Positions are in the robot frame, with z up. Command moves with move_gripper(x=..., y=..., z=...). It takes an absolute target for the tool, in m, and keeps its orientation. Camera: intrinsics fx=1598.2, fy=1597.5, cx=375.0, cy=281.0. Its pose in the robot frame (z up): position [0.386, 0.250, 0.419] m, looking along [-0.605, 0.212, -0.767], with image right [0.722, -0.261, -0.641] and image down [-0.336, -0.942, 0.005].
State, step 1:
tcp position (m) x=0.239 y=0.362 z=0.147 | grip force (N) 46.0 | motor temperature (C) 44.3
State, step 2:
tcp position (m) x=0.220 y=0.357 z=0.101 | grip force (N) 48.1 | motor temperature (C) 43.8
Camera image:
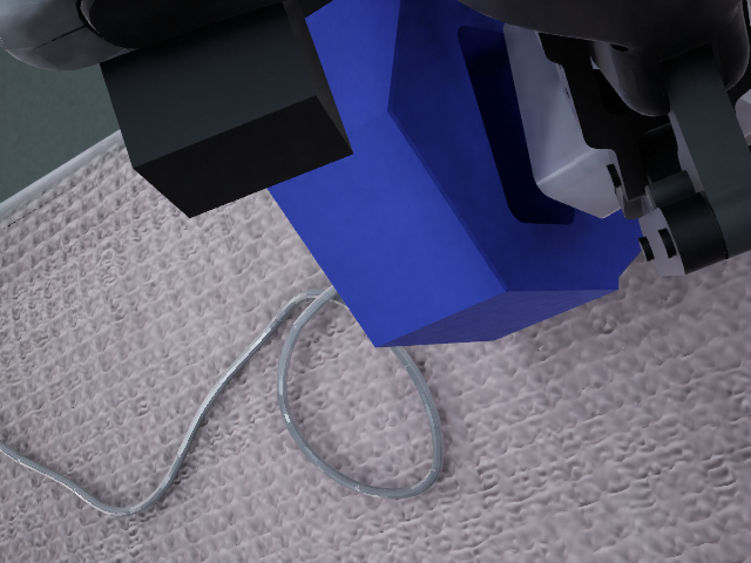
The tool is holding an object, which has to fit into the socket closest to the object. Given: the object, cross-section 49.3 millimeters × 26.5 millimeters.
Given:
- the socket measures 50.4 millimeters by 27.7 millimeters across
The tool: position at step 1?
x=0.239 y=0.362 z=0.147

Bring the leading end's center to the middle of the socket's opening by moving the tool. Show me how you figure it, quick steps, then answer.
Now at x=0.220 y=0.357 z=0.101
Move by x=-0.009 y=0.002 z=0.003
x: 0.220 - 0.009 = 0.211
y: 0.357 + 0.002 = 0.359
z: 0.101 + 0.003 = 0.104
Final answer: move_gripper(x=0.211, y=0.359, z=0.104)
